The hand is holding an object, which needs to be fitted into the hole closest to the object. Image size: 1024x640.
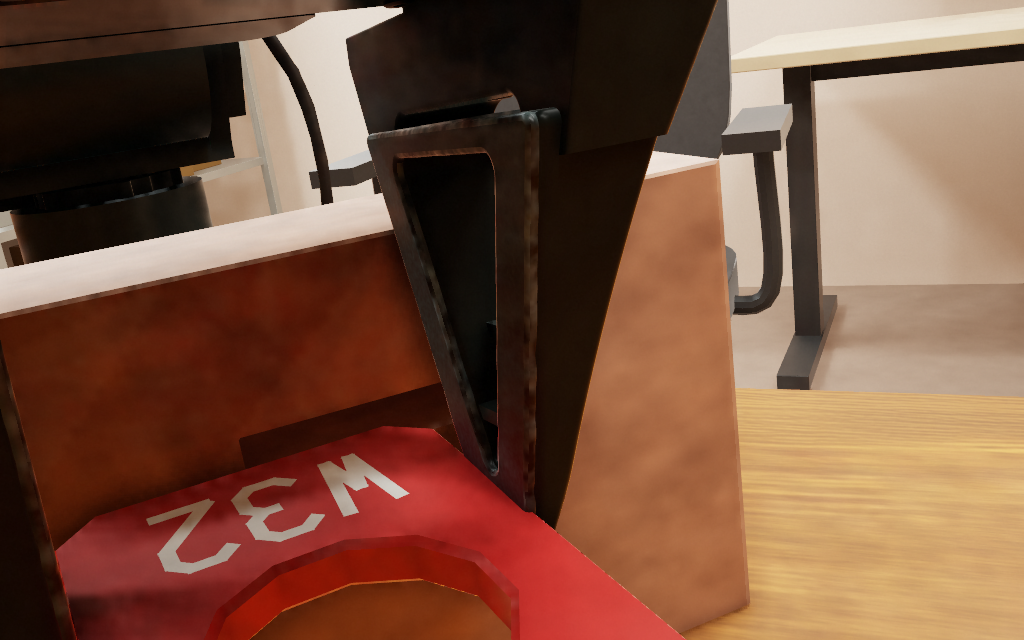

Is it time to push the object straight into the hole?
Not yet. Tilt the object's back end 6 degrees to the left and 4 degrees toward the top of the picture, pivoting on its leading end. Move the object 28.2 mm to the right and 5.6 mm toward the top of the picture. Then push it straight in.
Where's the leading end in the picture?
[252, 487]
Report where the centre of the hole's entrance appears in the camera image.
[413, 412]
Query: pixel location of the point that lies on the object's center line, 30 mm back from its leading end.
[320, 586]
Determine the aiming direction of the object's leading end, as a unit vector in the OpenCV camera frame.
[-0.50, -0.27, 0.82]
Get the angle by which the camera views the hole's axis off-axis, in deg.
26 degrees
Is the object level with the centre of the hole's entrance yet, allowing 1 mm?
no
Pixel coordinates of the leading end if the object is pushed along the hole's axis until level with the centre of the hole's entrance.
[244, 469]
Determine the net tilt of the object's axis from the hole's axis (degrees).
7 degrees
